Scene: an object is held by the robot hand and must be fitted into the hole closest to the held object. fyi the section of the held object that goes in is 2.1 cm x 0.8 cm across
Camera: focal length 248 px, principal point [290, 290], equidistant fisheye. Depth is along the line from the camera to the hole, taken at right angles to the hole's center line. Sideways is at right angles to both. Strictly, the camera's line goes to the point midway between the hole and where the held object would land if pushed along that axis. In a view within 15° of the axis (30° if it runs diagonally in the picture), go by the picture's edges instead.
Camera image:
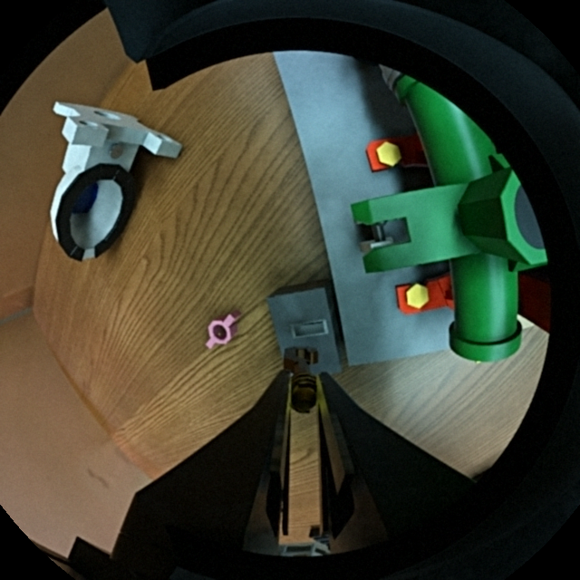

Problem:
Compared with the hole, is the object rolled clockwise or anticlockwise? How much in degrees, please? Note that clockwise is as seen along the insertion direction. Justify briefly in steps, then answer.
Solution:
Across its leading end, its midline runs from [290, 352] to [311, 352]
Matched to the hole, that would run from [290, 354] to [311, 350]
So it's rolled about 11° clockwise
=> 11° clockwise

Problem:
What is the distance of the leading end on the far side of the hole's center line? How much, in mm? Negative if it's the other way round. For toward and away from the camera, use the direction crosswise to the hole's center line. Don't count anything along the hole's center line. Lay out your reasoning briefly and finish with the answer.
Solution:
Leading end at [301, 352], hole at [309, 329]
Gap along the axis ≈ 17.9 mm
Pushed straight in, it lands at [305, 341]
Its miss has a component of 12.2 px further from the camera
Scale that way ≈ 1.25 px/mm
Offset = 12.2 / 1.25 = 9.8 mm
=> 9.8

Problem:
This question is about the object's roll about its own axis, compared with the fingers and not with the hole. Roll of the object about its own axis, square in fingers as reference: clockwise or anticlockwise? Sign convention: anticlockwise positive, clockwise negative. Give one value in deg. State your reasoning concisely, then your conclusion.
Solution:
Across its leading end, its midline runs from [290, 352] to [311, 352]
Square in the fingers, that would run from [290, 352] to [311, 352]
So it's rolled about 0°
=> 0

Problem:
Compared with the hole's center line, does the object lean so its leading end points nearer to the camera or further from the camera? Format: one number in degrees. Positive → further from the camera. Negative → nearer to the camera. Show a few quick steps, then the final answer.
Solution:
Leading end at [301, 352]
50 mm back along its center line: [302, 380]
If it were straight, that would be at [280, 397]
The difference has a component of 21.3 px nearer to the camera
At about 1.6 px/mm, that's 21.3 / 1.6 = 13.3 mm
Its tail end leans asin(13.3 / 50) = 15° that way, so its leading end points further from the camera
=> 15

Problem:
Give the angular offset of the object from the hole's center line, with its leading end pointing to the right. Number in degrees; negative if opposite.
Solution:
-7

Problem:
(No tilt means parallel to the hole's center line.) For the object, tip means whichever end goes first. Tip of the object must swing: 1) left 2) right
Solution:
2

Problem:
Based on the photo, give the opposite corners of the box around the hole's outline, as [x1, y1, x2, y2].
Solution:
[293, 320, 325, 336]

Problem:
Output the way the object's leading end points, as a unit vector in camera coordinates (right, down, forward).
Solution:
[0.03, -0.03, 1.00]

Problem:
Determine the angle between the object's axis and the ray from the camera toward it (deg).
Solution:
16

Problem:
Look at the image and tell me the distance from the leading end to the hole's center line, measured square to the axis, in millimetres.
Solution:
9.9
